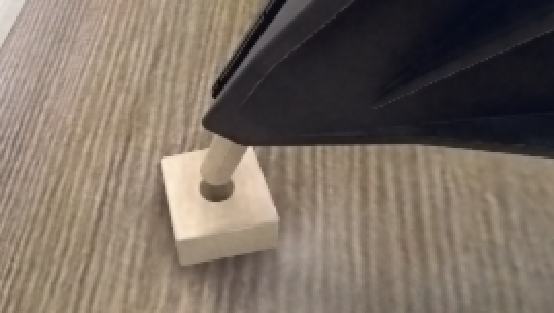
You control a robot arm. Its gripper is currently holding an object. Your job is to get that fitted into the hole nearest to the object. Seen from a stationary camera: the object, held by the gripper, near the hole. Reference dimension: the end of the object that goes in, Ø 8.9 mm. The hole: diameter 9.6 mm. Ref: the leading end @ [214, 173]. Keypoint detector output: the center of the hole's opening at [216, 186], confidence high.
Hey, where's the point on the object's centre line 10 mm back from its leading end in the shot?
[225, 152]

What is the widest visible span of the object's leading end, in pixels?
32

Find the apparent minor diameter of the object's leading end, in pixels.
25

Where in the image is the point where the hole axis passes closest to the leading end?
[215, 173]

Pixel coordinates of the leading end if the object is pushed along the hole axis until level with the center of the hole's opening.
[215, 186]

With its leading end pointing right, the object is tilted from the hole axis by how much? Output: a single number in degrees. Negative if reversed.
-19.1

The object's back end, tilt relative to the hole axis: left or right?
Right

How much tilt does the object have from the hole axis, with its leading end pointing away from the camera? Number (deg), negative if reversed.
+5.0

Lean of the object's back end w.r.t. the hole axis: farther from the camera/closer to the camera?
Closer

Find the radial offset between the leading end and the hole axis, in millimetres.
0.4
